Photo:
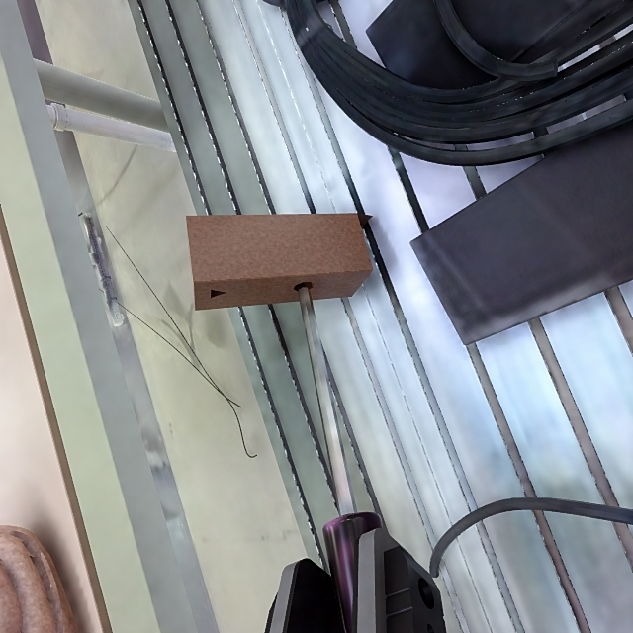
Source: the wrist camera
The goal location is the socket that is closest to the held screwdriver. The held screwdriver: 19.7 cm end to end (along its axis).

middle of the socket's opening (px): (303, 286)
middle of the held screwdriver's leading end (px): (303, 291)
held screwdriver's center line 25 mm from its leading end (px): (312, 332)
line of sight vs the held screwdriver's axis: 48°
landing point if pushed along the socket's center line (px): (302, 284)
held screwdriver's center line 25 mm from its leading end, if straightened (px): (314, 340)
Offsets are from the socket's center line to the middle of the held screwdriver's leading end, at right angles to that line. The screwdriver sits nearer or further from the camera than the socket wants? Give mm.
Nearer, 2.5 mm.
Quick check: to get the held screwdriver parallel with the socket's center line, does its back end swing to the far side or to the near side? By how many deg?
19° to the far side
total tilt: 19°
